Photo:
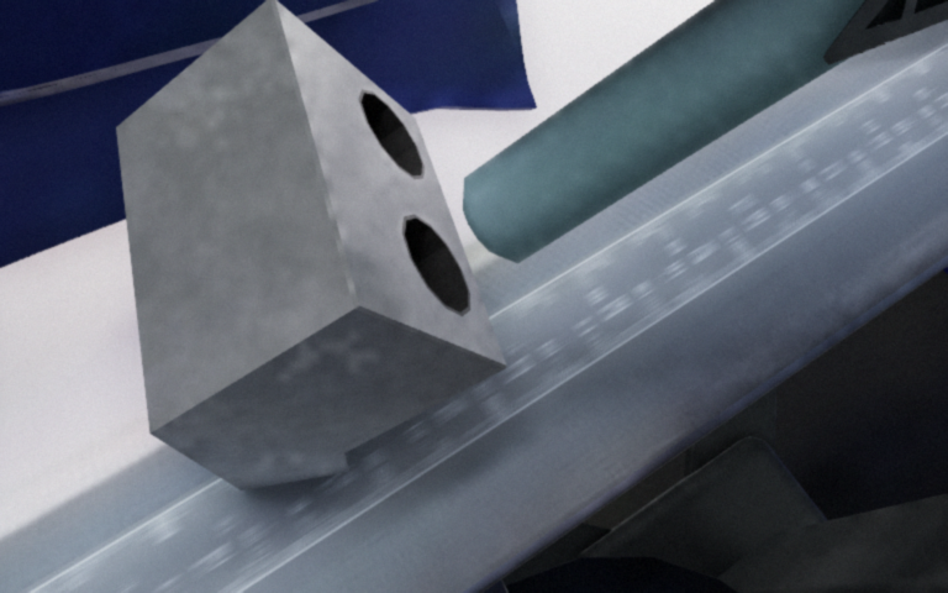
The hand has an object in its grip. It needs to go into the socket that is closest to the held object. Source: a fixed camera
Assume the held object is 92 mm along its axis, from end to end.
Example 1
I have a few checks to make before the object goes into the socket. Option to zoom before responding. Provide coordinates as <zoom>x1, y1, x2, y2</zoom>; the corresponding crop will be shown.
<zoom>310, 0, 900, 590</zoom>
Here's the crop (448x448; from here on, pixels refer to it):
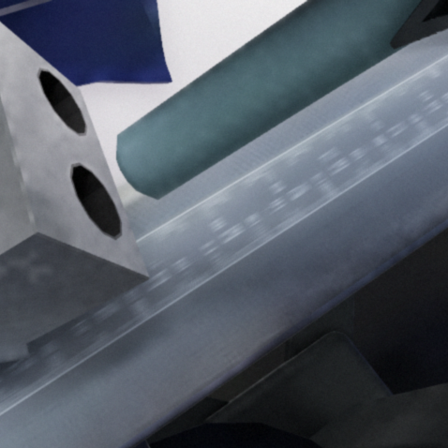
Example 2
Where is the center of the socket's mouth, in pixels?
x=97, y=200
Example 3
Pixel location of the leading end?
x=131, y=172
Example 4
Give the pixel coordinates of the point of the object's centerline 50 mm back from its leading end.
x=332, y=40
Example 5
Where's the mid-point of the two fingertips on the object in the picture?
x=374, y=6
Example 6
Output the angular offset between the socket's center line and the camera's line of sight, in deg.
70°
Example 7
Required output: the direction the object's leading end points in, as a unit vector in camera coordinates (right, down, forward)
[-0.79, 0.48, 0.39]
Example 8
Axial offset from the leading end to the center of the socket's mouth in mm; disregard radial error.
12 mm
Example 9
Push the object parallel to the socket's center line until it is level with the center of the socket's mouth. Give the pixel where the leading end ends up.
x=90, y=197
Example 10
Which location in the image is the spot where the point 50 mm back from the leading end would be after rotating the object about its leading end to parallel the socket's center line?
x=334, y=47
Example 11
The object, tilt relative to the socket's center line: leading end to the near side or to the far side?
far side
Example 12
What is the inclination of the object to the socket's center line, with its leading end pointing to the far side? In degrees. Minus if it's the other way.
4
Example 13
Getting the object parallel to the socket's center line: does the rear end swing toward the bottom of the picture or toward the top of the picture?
down
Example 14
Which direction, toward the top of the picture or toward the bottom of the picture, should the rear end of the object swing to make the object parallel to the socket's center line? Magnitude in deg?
down, 2°
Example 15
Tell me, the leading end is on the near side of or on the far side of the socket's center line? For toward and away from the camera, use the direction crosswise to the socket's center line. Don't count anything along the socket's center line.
near side
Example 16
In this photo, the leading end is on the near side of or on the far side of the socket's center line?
near side
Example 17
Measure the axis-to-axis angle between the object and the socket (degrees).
4°
